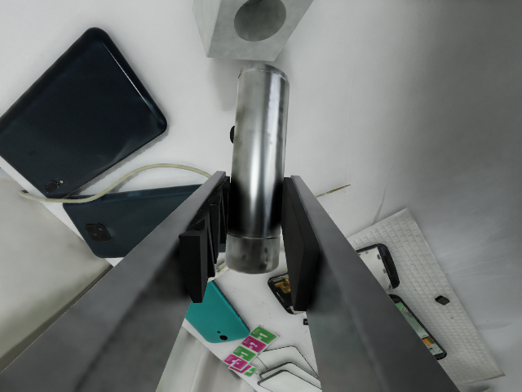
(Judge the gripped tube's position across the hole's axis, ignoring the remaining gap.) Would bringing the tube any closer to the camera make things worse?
Yes
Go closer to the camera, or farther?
Farther.
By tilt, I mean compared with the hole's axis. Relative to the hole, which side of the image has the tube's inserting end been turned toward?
Right
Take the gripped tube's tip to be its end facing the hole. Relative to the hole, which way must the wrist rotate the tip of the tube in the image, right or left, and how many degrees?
Left, 20.9 degrees
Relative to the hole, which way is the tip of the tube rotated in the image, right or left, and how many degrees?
Right, 20.9 degrees
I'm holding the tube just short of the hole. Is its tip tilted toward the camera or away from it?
Away from the camera.
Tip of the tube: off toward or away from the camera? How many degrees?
Away, 5.9°
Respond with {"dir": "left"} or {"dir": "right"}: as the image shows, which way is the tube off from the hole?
{"dir": "left"}
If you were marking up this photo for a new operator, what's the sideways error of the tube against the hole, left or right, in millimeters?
Left, 5.3 mm
